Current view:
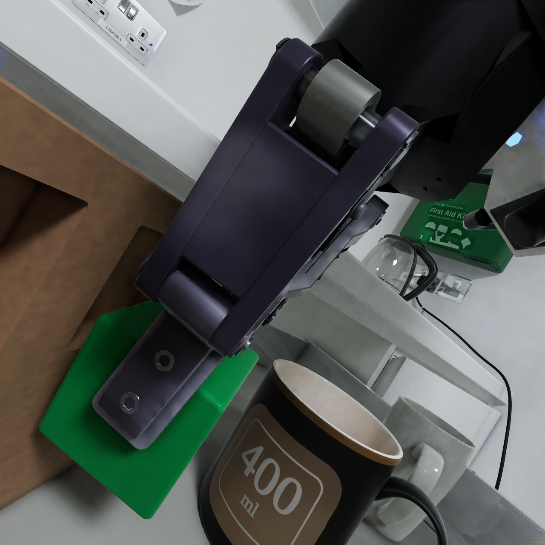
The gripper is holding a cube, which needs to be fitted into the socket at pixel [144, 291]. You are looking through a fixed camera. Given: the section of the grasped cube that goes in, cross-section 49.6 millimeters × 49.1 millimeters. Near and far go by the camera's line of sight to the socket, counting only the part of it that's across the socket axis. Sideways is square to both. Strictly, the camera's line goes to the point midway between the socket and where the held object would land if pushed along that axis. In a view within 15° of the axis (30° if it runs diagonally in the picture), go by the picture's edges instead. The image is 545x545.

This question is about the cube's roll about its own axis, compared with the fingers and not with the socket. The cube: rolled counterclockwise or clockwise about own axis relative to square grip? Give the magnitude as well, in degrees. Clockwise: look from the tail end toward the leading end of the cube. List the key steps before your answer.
Across its leading end, its midline runs from (87, 397) to (143, 300)
Square in the fingers, that would run from (82, 400) to (147, 299)
So it's rolled about 7° counterclockwise
Final answer: 7 degrees counterclockwise

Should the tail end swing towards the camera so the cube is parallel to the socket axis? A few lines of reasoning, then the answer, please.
If it were straight, the cube would be seen about 64° from end-on
It's seen about 70° from end-on
Its tail end leans 70 - 64 = 6° away from the camera, so its leading end points towards the camera
Final answer: yes

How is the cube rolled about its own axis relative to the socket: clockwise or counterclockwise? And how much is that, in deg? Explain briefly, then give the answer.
Across its leading end, its midline runs from (87, 397) to (143, 300)
Matched to the socket, that would run from (80, 401) to (148, 299)
So it's rolled about 9° counterclockwise
Final answer: 9 degrees counterclockwise
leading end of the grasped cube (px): (114, 350)
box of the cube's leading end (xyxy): [32, 292, 174, 430]
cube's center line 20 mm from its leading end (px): (153, 380)
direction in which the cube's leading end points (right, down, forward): [-0.82, -0.56, 0.11]
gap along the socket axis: 4.2 mm
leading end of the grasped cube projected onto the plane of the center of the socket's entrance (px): (107, 344)
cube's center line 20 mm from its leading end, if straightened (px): (151, 379)
